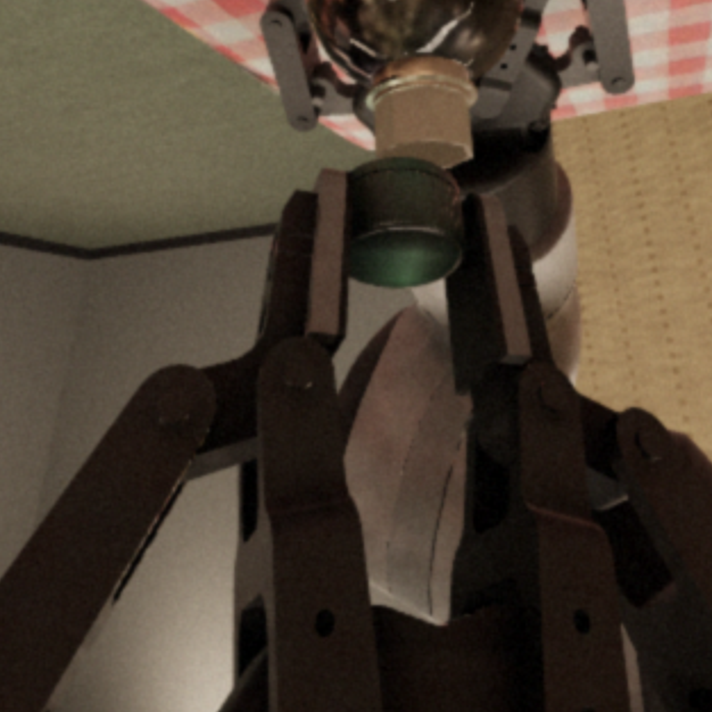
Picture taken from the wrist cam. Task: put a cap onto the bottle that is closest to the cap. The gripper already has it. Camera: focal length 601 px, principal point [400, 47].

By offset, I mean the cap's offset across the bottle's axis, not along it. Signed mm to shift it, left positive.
-7.1 mm
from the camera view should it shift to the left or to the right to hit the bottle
to the right
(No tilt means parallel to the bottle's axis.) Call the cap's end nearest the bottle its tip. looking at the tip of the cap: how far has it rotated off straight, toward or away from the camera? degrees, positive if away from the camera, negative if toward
+20°
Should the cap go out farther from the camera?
No
